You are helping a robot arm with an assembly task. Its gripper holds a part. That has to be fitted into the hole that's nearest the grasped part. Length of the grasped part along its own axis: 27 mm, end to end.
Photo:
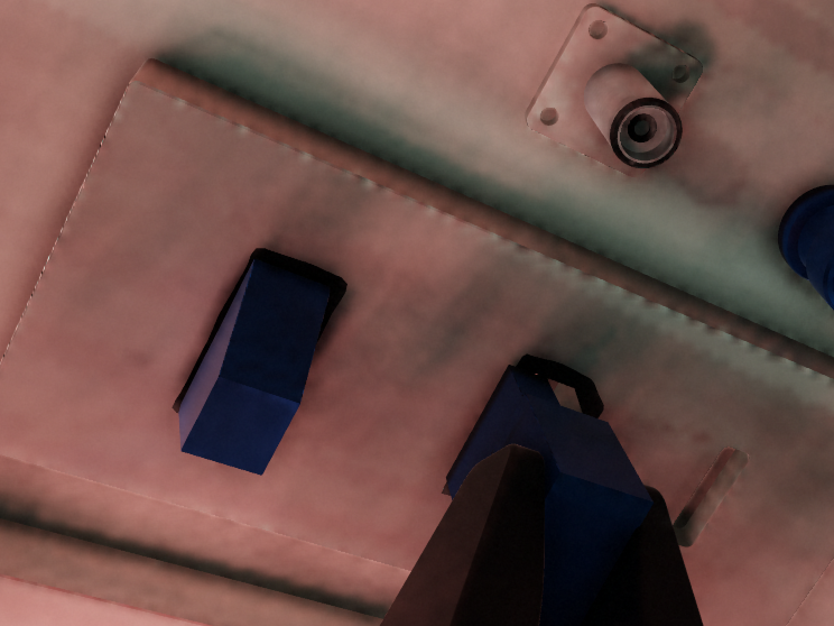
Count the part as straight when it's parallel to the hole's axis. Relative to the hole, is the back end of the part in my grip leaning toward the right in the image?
Yes

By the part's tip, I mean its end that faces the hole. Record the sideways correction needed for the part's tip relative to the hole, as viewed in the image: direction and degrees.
Right, 5°

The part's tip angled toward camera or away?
away

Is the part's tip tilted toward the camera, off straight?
No.

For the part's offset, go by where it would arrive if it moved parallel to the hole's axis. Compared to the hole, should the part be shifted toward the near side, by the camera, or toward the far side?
Toward the far side, 3 mm.

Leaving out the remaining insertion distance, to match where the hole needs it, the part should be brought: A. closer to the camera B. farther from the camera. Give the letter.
B

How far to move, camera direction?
3 mm away from the camera.

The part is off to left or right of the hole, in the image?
Left

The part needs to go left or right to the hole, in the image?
Right

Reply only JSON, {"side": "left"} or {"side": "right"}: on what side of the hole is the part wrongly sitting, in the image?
{"side": "left"}
